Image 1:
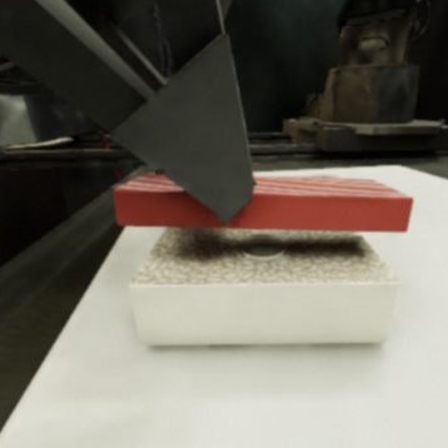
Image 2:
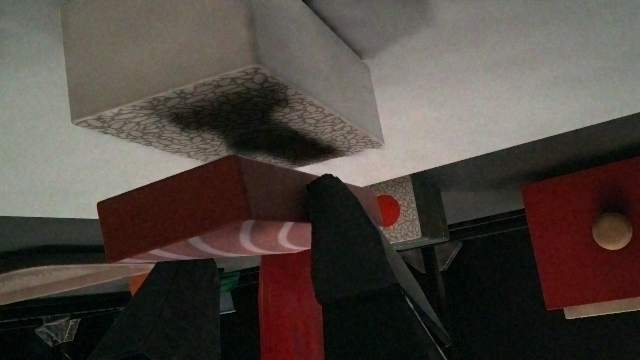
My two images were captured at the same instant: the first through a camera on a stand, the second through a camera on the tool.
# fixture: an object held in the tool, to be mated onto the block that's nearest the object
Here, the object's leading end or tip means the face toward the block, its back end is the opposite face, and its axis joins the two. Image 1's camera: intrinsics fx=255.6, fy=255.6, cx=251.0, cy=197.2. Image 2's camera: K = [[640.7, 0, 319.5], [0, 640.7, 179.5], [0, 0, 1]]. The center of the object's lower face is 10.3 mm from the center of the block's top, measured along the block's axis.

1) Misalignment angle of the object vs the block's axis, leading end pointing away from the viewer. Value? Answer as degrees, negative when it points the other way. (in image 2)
0
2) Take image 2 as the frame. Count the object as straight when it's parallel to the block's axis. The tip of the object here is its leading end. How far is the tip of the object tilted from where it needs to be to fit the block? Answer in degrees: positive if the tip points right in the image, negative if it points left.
-4°
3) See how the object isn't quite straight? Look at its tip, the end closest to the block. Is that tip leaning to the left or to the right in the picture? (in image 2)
Left
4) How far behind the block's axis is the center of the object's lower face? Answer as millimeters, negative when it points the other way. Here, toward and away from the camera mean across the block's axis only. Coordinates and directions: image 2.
0.0
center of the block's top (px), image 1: [262, 244]
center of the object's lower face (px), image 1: [262, 214]
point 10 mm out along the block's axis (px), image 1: [262, 215]
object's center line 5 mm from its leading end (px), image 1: [263, 198]
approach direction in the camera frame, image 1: [0.00, 0.94, 0.33]
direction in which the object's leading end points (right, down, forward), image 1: [-0.03, 0.96, 0.27]
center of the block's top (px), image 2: [260, 145]
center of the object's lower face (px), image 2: [268, 194]
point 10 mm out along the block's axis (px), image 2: [268, 193]
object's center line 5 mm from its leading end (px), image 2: [274, 218]
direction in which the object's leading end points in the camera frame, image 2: [-0.25, -0.95, 0.17]
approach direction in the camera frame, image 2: [-0.18, -0.97, 0.19]
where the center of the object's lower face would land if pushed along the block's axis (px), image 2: [260, 145]
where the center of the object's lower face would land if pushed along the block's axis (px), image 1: [262, 244]
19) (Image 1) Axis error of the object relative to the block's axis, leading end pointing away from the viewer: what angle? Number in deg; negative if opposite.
-4
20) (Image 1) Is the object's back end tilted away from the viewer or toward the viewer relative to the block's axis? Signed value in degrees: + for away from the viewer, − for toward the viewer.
4
